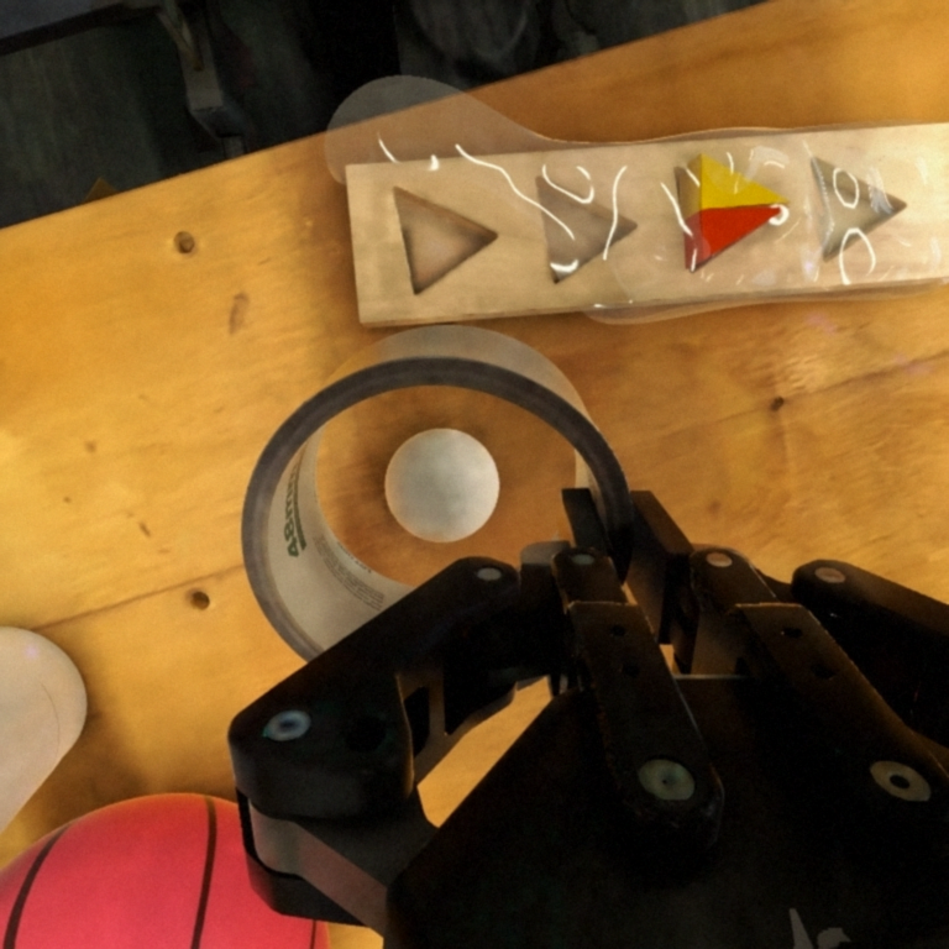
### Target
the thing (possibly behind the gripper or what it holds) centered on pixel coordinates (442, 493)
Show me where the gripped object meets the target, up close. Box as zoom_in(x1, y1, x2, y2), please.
zoom_in(240, 190, 740, 690)
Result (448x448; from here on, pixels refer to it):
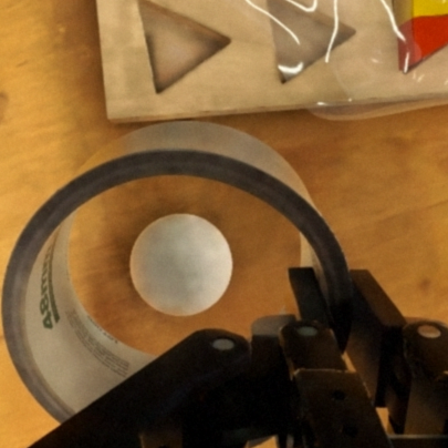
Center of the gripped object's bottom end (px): (182, 255)
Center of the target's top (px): (181, 271)
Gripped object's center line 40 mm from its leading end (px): (174, 306)
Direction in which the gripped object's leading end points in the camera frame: [0.01, -0.35, 0.94]
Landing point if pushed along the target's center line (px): (182, 250)
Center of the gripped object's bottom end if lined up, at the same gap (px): (181, 277)
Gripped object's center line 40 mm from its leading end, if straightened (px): (182, 271)
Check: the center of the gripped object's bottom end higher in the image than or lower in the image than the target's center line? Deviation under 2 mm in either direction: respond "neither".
Higher
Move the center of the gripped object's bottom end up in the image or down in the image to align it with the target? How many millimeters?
Down, 7.5 mm
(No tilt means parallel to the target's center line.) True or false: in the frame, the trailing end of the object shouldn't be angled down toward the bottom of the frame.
True
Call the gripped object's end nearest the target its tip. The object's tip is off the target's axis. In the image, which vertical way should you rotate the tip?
Down
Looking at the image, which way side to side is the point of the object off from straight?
Right
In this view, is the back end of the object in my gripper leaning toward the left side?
Yes
